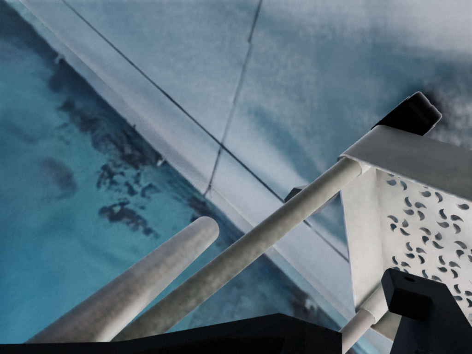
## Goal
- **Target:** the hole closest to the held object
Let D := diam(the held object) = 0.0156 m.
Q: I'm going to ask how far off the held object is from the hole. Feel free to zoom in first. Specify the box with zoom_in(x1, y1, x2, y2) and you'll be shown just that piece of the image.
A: zoom_in(120, 90, 330, 300)
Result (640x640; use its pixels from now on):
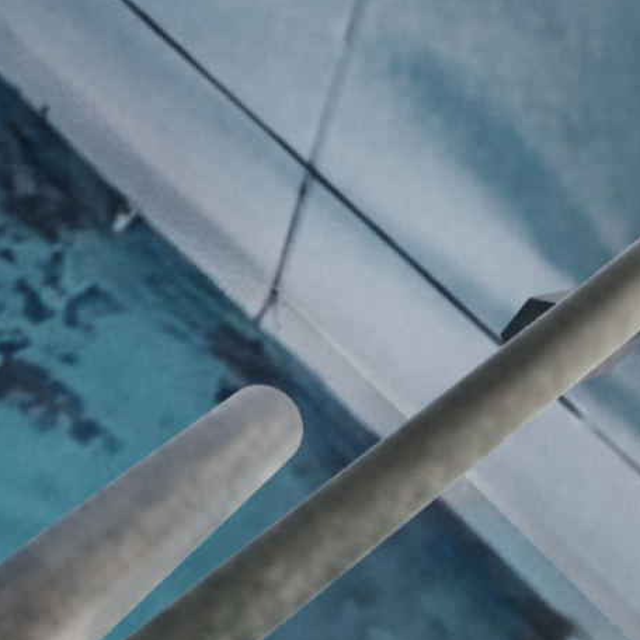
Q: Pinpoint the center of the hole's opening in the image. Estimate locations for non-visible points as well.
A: [545, 343]
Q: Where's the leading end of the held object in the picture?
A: [262, 425]
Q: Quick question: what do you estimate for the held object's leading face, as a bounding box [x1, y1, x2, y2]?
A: [221, 384, 303, 467]
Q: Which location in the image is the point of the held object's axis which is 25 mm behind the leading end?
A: [221, 460]
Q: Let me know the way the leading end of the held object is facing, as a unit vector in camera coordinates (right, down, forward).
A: [0.22, -0.13, 0.97]
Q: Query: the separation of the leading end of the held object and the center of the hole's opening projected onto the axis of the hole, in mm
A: 168
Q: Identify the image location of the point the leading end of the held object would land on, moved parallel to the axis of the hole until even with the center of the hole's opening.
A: [544, 343]
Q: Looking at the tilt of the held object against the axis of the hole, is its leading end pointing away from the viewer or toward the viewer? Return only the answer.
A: Away
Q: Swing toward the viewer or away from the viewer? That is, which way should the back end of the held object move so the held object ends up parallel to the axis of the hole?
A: Away
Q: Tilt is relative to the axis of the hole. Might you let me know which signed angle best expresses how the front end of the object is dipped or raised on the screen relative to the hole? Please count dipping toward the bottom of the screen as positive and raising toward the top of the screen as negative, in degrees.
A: -8.2°
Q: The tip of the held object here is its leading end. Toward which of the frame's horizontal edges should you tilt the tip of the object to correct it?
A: Toward the bottom edge
